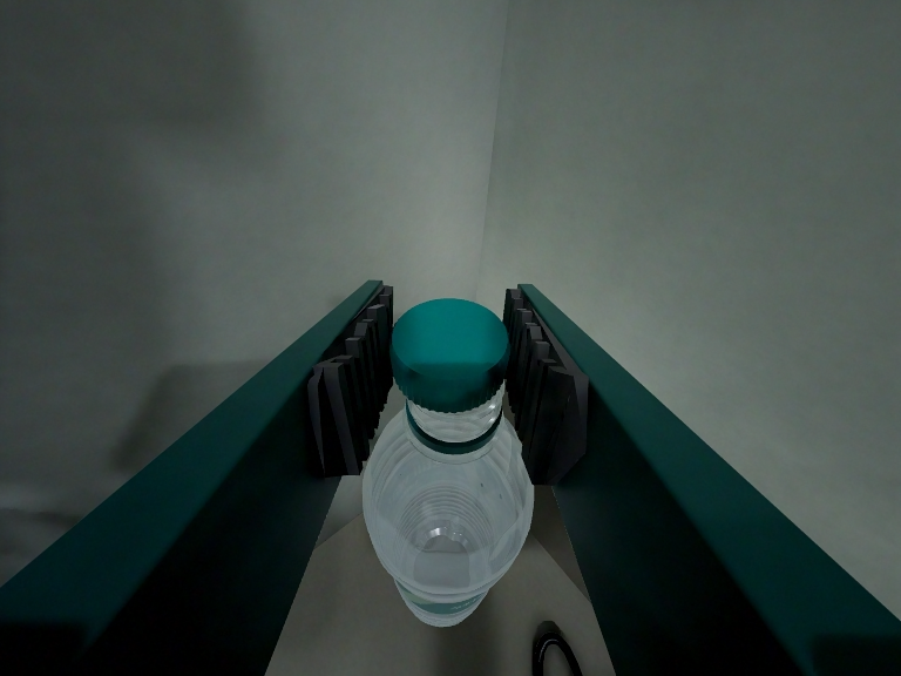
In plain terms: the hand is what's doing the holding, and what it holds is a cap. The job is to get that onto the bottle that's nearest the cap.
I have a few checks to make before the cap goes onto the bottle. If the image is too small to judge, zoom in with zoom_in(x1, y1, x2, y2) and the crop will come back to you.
zoom_in(340, 270, 560, 490)
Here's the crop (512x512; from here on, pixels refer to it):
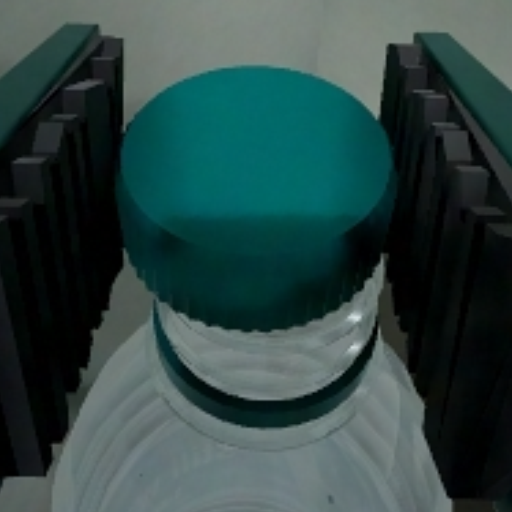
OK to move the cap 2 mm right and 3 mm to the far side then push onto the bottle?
No. That move goes the wrong way. Tilt the cap's top 4° to the far side, pivoting on its leading end. Move the cap 2 mm right and 3 mm to the near side. Then slide it straight on.
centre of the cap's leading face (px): [254, 216]
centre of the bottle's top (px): [270, 250]
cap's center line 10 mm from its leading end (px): [255, 159]
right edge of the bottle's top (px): [385, 256]
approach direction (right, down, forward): [-0.03, 0.75, 0.66]
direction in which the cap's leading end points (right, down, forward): [-0.02, 0.70, 0.71]
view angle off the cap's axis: 40°
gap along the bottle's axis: 3 mm
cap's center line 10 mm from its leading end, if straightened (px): [257, 155]
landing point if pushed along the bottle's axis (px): [253, 232]
